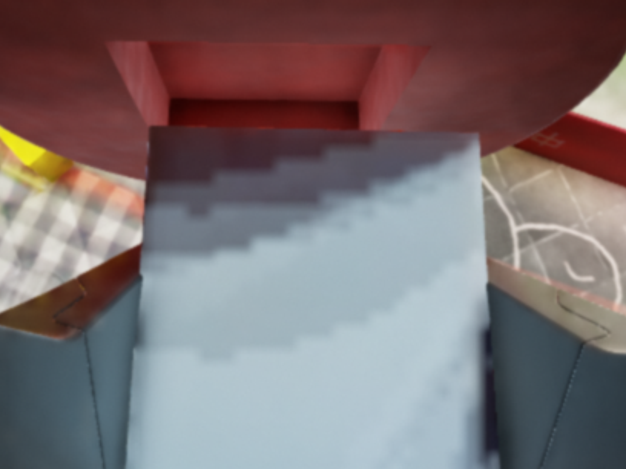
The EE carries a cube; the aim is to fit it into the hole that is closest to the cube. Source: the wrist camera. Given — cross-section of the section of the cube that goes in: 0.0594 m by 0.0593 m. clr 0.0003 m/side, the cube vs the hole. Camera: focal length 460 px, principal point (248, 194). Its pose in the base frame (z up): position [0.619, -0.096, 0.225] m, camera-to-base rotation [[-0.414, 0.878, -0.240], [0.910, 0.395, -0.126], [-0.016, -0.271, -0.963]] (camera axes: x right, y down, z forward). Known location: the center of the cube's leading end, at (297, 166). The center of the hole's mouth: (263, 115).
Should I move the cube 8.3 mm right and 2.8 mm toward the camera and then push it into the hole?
No. That move goes the wrong way. Swing the cube's rear end 5.9° toward the camera, pivoting on its leading end. Shift the cube 8.3 mm left and 2.8 mm toward the camera. Then push it straight in.

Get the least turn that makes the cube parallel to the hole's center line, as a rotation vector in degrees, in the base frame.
[2, -5, 0]

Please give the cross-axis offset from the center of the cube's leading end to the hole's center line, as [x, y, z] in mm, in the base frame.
[3.3, -7.8, 2.4]

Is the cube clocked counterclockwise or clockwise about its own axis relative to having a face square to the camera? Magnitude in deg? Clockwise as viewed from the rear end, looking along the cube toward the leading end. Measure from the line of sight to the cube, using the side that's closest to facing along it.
Clockwise, 4.8°

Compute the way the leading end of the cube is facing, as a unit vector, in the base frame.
[-0.92, -0.39, 0.10]
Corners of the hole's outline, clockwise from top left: (100, 40), (433, 44), (360, 159), (164, 156)
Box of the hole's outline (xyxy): [100, 40, 433, 159]
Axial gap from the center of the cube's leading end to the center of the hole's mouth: 12.2 mm
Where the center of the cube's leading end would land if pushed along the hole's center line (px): (297, 119)
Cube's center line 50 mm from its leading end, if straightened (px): (298, 389)
